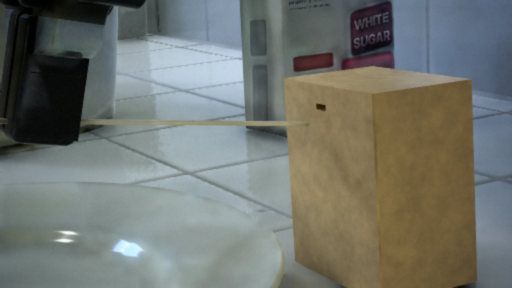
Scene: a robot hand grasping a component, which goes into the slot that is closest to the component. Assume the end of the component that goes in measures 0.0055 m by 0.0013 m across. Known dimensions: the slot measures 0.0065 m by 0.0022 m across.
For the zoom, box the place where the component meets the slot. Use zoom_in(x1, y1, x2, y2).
zoom_in(240, 80, 360, 200)
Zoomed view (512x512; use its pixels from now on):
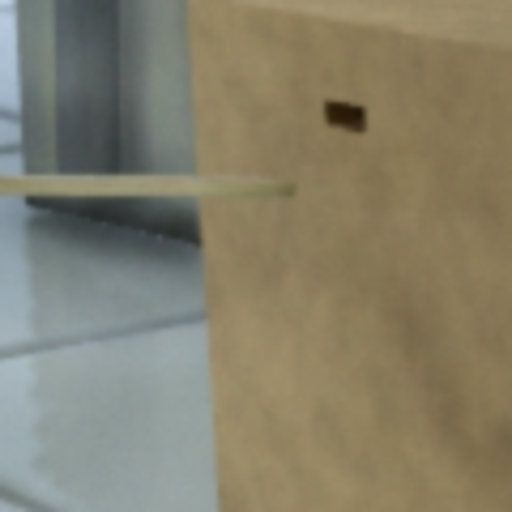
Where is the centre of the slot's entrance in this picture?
(345, 116)
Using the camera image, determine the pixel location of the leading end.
(280, 187)
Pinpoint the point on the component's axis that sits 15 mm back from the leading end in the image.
(135, 185)
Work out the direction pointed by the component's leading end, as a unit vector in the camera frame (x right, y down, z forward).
[0.82, 0.00, 0.57]
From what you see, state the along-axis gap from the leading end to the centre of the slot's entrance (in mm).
3
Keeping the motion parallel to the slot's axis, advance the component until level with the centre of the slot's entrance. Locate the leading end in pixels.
(313, 182)
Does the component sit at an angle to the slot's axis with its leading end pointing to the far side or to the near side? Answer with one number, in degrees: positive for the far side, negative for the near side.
9
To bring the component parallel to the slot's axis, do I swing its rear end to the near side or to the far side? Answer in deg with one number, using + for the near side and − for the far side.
-9
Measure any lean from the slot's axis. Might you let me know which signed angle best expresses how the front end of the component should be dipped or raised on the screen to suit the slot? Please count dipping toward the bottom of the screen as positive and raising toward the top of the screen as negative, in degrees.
-8°
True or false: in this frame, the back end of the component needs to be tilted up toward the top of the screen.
False
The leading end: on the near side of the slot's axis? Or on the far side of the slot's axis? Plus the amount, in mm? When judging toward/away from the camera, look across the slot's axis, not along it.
7 mm to the far side
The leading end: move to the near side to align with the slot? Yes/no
Yes
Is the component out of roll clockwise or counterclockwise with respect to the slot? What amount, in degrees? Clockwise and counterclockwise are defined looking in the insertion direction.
Can't tell exactly from this view: probably between 23° clockwise and 8° counterclockwise. I'd look again from closer, or from another side.
